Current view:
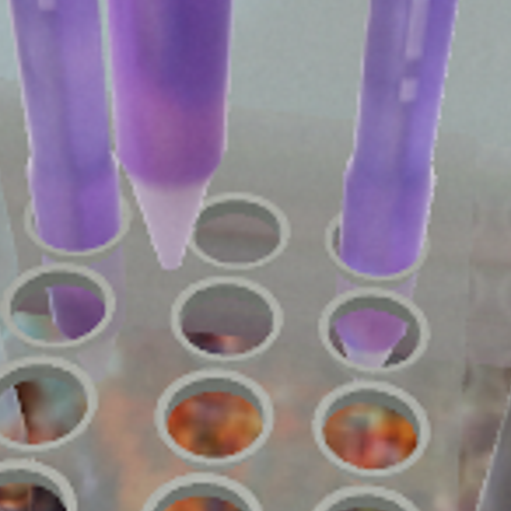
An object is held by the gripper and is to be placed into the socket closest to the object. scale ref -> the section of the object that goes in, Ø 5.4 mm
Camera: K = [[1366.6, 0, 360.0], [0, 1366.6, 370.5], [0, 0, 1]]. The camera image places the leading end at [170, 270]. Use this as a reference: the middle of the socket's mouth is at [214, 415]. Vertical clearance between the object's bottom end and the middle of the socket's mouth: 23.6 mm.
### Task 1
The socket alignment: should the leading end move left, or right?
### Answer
Right

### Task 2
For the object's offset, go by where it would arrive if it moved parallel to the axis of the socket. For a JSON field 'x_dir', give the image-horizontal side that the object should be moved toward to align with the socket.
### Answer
right

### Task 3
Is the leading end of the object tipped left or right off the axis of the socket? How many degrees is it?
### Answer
Left, 1.3°

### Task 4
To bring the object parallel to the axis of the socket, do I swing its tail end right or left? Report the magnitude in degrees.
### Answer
Left, 1.3°

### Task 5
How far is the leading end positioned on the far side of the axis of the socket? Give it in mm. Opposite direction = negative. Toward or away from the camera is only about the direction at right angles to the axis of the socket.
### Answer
1.3

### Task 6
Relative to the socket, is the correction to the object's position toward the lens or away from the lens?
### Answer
Toward the lens

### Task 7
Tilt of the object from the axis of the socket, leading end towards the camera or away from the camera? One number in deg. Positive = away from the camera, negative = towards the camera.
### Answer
-4.5

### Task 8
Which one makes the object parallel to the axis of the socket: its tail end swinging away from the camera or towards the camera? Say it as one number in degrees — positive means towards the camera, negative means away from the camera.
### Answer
4.5

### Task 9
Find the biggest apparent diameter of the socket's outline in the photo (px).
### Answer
100 px

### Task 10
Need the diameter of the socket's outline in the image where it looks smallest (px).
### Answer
80 px

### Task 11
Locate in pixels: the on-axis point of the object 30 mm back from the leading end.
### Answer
[170, 18]

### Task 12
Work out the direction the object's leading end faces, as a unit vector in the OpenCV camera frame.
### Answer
[-0.10, 0.68, 0.73]

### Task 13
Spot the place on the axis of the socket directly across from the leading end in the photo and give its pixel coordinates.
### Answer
[215, 279]

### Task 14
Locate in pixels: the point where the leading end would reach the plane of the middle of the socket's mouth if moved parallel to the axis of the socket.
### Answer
[175, 407]

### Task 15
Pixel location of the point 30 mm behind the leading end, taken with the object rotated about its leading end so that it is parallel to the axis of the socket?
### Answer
[162, 34]
